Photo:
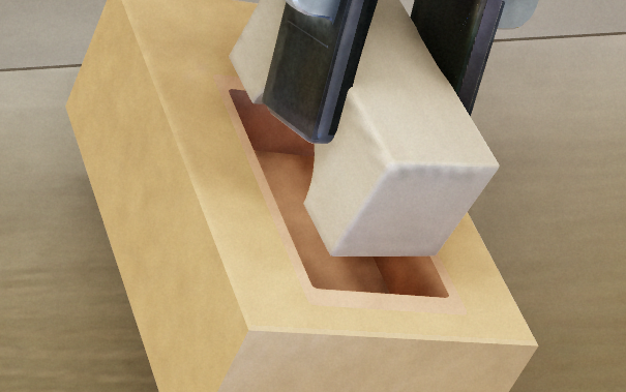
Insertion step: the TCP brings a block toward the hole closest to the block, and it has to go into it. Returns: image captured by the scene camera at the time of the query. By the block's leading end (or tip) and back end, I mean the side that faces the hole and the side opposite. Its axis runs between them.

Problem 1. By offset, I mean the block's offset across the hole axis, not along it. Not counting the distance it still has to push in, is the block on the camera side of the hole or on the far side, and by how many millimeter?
On the far side, 2.1 mm.
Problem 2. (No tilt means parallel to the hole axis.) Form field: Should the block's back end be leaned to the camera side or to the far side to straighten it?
The back end should be leaned 3° to the far side.
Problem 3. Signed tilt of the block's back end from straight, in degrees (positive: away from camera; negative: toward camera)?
-3°
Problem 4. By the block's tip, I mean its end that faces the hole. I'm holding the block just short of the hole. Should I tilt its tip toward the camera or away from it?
Toward the camera.
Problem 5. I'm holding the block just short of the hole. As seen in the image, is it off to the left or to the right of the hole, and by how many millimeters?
To the left, 4.7 mm
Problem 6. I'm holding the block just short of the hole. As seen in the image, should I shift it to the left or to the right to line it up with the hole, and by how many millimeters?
To the right, 4.7 mm
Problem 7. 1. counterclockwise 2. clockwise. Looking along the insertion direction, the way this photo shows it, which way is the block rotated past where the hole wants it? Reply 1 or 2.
1
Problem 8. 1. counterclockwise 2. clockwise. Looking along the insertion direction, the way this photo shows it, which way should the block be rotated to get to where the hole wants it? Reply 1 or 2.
2
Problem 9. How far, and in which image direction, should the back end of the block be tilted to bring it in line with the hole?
4° to the left
